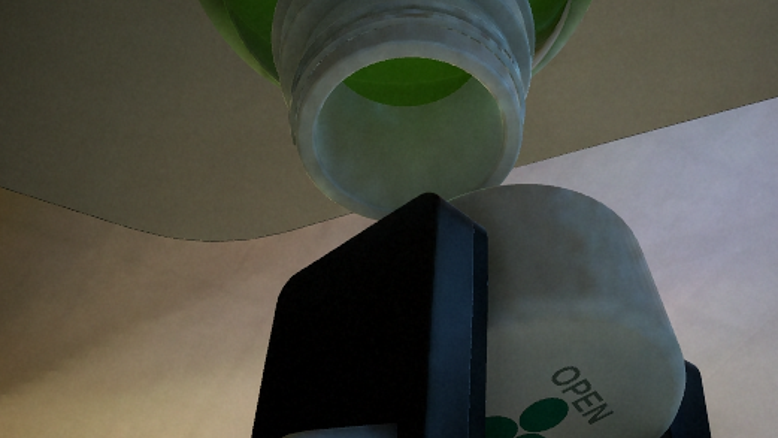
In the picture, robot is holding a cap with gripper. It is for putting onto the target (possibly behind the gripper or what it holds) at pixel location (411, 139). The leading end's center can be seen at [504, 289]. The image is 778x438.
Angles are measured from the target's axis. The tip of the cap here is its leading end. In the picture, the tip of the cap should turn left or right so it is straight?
right
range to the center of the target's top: 11.6 cm
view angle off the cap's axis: 46 deg
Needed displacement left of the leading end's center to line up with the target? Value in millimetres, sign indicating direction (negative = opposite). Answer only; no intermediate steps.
8.3
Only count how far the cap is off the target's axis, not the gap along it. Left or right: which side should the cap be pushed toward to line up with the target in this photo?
left
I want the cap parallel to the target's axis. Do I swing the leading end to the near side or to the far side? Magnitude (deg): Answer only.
far side, 1 deg
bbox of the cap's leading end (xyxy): [361, 177, 641, 385]
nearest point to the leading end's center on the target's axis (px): [415, 223]
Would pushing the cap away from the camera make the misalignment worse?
Yes
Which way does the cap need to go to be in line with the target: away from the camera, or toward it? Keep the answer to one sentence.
It needs to go toward the camera.
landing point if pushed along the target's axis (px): [491, 202]
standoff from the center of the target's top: 14.5 mm
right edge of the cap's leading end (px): [641, 266]
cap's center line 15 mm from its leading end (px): [532, 399]
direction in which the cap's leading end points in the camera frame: [-0.21, -0.60, 0.77]
